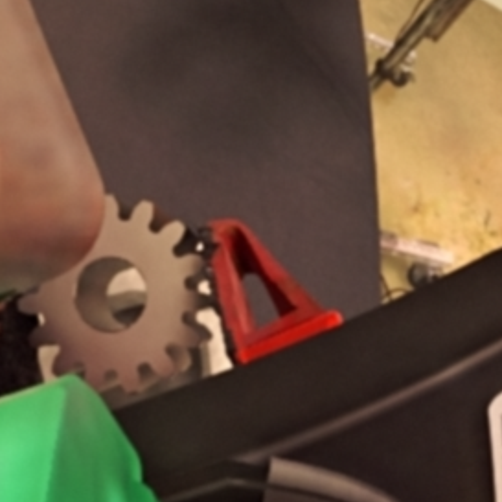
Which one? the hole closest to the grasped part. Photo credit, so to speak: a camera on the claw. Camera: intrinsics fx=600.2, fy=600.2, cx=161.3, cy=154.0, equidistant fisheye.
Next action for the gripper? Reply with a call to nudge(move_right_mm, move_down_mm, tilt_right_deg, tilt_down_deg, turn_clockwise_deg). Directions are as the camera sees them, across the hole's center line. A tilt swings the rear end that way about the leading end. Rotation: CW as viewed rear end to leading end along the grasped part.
nudge(-11.9, 15.9, -1, -6, 0)
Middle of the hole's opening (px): [133, 366]
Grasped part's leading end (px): [136, 297]
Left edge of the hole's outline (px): [67, 365]
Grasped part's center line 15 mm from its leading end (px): [121, 296]
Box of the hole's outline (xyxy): [67, 299, 202, 434]
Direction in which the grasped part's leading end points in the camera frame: [0.18, 0.26, 0.95]
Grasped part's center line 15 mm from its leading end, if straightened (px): [120, 288]
